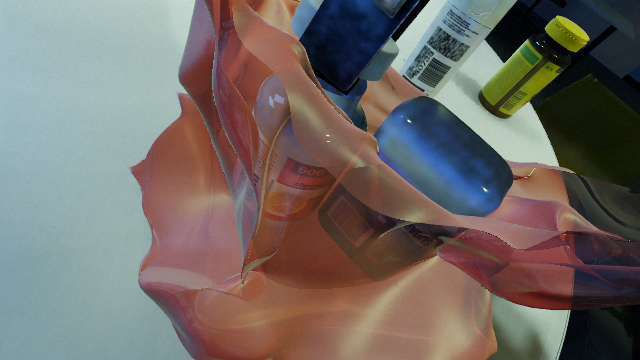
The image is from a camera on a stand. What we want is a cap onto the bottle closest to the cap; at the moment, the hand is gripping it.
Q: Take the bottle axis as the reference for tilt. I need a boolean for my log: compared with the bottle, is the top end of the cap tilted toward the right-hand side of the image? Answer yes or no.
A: yes
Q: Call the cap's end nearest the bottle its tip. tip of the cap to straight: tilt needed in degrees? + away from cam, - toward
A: +11.4°
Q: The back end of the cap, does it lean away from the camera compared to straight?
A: Yes
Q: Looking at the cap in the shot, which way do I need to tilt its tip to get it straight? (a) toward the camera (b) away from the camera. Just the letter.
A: b
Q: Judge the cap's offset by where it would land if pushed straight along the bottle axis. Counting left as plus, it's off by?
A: 2.9 mm
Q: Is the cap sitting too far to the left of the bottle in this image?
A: Yes
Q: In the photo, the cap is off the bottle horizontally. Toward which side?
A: The left side
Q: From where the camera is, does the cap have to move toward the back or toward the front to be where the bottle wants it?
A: back
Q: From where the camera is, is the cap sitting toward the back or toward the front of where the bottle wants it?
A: front
